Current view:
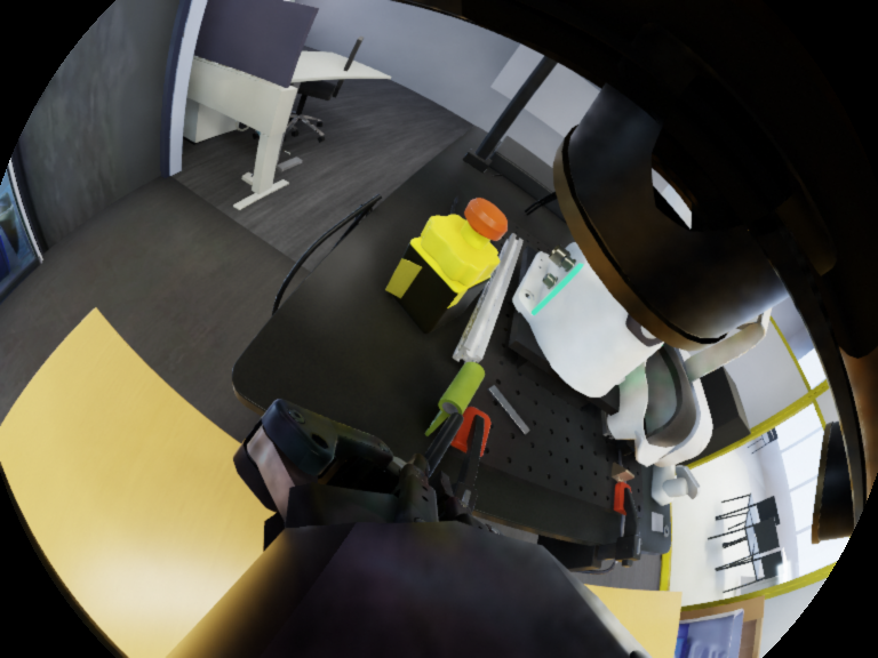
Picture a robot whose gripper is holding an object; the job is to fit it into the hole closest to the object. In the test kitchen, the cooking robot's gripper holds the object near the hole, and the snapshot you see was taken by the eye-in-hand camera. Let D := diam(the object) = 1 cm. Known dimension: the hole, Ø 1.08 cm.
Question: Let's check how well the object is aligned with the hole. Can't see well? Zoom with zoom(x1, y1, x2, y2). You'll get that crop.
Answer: zoom(410, 370, 530, 490)
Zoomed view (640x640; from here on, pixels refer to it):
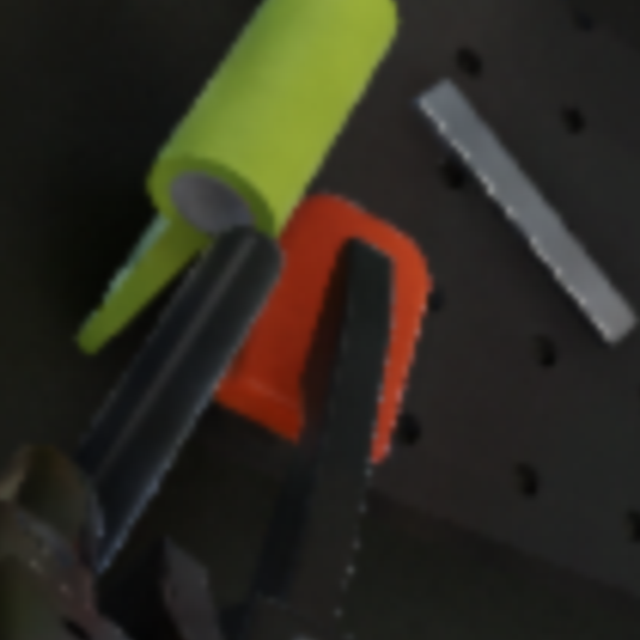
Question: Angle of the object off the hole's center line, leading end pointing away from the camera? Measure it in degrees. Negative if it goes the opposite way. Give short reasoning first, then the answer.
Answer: Leading end at [255, 243]
30 mm back along its center line: [149, 414]
If it were straight, that would be at [148, 418]
The difference has a component of 3.6 px towards the camera
At about 4.02 px/mm, that's 3.6 / 4.02 = 0.9 mm
Its rear end leans asin(0.9 / 30) = 2° that way, so its leading end points away from the camera
=> +2
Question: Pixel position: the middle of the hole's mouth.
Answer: [211, 206]
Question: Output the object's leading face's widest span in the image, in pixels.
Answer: 71 px
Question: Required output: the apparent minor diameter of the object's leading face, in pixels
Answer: 43 px
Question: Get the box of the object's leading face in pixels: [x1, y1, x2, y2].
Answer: [223, 217, 288, 268]
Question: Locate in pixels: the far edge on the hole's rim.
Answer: [199, 226]
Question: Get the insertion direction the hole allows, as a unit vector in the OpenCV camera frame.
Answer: [0.46, -0.52, 0.72]
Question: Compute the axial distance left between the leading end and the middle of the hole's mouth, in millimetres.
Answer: 2.8 mm
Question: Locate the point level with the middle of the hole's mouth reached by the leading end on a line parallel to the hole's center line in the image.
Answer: [264, 228]
